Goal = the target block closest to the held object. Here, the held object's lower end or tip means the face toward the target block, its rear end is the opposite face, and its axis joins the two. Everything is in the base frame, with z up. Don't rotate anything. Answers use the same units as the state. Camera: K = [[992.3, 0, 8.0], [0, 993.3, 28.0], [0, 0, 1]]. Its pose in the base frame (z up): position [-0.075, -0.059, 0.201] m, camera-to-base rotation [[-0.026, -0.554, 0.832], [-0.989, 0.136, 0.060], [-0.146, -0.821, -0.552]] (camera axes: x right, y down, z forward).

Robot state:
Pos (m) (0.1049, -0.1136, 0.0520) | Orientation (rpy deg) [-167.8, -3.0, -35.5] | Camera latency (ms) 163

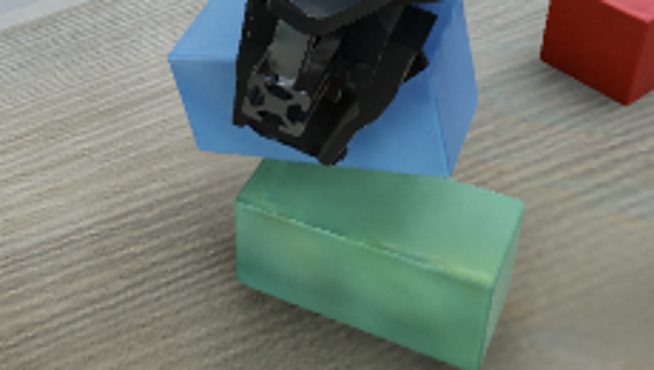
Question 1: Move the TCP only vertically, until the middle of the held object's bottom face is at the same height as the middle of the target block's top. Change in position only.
(0.0000, 0.0000, -0.0140)
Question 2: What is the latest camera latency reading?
163 ms
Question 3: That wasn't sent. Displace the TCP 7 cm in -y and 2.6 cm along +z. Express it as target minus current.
(0.0000, -0.0700, 0.0260)
